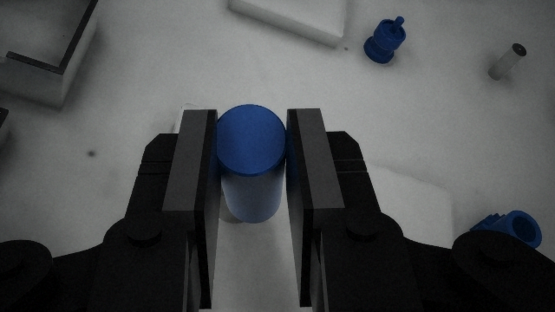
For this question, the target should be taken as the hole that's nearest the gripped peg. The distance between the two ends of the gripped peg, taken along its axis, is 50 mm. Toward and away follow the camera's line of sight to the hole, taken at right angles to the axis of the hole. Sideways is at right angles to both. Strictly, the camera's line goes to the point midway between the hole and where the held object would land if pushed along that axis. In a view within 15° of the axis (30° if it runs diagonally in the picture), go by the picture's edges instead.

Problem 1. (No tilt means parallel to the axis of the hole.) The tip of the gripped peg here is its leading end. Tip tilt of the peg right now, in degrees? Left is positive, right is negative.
-9°
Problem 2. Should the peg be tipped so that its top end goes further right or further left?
right
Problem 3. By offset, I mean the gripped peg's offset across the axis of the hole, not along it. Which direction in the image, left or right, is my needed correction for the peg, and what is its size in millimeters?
Left, 5 mm
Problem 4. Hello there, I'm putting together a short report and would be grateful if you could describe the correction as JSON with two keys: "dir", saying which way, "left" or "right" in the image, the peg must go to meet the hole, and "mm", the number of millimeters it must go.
{"dir": "left", "mm": 5}
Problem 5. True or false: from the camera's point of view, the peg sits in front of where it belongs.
True
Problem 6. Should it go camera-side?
No.
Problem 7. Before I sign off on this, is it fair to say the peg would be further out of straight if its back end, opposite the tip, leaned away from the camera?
No
